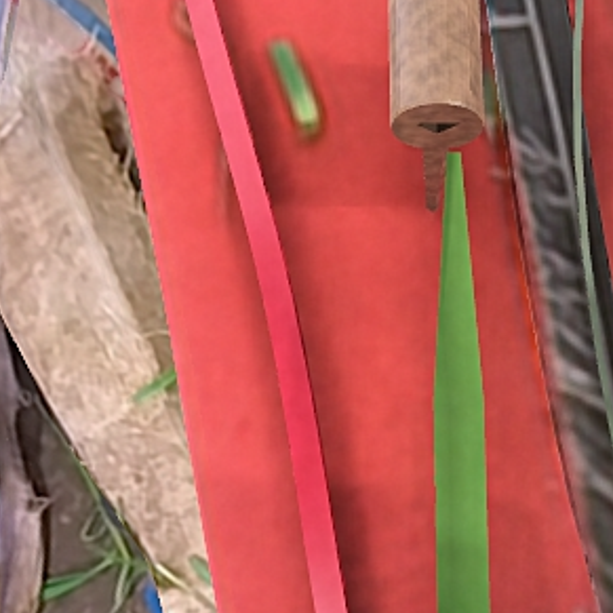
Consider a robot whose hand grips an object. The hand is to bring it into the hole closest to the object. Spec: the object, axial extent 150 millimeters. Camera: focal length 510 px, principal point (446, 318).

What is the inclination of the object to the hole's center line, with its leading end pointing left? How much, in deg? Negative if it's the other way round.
-0.3
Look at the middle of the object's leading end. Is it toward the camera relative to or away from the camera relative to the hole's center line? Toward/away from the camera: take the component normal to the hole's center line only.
Toward
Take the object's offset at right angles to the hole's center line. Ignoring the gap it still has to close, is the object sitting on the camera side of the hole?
Yes
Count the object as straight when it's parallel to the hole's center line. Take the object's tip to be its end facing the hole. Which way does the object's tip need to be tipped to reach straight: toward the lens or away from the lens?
Away from the lens, by 5.0°.
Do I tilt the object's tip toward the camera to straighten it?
No.
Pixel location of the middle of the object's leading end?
(453, 153)
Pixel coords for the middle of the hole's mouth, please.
(437, 128)
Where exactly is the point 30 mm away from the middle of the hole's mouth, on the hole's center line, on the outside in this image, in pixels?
(442, 311)
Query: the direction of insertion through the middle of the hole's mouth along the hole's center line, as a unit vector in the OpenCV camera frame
[-0.03, -0.99, 0.13]
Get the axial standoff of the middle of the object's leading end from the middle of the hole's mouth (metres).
0.0062 m
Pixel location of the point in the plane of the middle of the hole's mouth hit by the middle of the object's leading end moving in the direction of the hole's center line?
(452, 115)
